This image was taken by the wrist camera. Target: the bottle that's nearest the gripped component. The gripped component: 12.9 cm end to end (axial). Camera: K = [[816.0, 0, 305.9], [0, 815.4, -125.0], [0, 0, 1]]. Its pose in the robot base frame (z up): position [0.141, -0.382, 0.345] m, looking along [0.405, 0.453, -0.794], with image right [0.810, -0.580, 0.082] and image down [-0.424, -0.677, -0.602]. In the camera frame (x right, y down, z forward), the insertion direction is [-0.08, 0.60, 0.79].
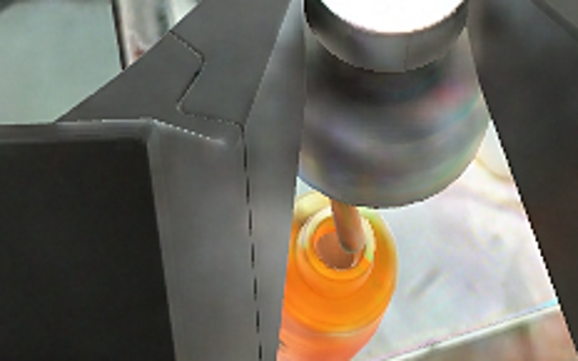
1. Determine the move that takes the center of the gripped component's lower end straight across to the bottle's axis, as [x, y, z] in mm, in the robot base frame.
[4.5, 5.1, 0.0]
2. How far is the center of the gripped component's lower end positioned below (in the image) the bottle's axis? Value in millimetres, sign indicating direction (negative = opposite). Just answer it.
6.8
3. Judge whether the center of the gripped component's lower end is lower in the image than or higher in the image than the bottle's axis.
lower
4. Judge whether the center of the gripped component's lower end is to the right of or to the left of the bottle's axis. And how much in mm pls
left, 0.7 mm
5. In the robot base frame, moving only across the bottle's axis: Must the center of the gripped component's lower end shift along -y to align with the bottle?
no
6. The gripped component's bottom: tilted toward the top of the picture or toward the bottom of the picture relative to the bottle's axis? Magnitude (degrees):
down, 2°
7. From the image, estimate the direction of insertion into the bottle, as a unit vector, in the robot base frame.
[0.00, 0.00, -1.00]
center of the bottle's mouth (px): [339, 241]
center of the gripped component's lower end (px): [351, 240]
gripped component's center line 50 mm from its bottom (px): [357, 168]
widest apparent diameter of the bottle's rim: 55 px
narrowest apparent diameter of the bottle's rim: 50 px
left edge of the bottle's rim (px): [313, 240]
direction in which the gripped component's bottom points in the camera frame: [0.02, 0.63, 0.77]
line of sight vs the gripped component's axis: 15°
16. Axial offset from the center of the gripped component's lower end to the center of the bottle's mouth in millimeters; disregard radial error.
Hard to tell from nearly end-on: roughly 13 to 40 mm. A side view would settle it.
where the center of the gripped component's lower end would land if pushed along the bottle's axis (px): [337, 267]
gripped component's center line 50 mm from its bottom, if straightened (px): [382, 178]
